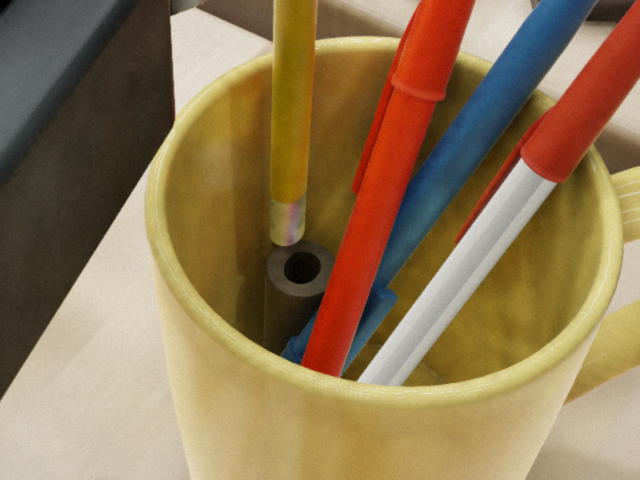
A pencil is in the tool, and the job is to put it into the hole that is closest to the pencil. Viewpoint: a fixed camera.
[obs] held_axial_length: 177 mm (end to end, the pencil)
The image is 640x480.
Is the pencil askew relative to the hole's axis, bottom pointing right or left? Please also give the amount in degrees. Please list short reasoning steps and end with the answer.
Bottom at (286, 233)
50 mm back along its center line: (292, 60)
If it were straight, that would be at (296, 61)
The difference has a component of 3.7 px left
At about 5.43 px/mm, that's 3.7 / 5.43 = 0.7 mm
Its upper end leans asin(0.7 / 50) = 1° that way, so its bottom points right
=> Right, 1 degree
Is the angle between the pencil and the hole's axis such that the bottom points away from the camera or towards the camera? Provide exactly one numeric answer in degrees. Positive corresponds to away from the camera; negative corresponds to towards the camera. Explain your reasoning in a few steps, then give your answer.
If it were straight, the pencil would be seen about 40° from end-on
It's seen about 40° from end-on
Its upper end leans 40 - 40 = 0°
=> 0
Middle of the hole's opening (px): (302, 267)
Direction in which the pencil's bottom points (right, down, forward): [-0.05, 0.63, 0.77]
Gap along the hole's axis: 11.6 mm
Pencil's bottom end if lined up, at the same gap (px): (304, 235)
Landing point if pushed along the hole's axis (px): (284, 266)
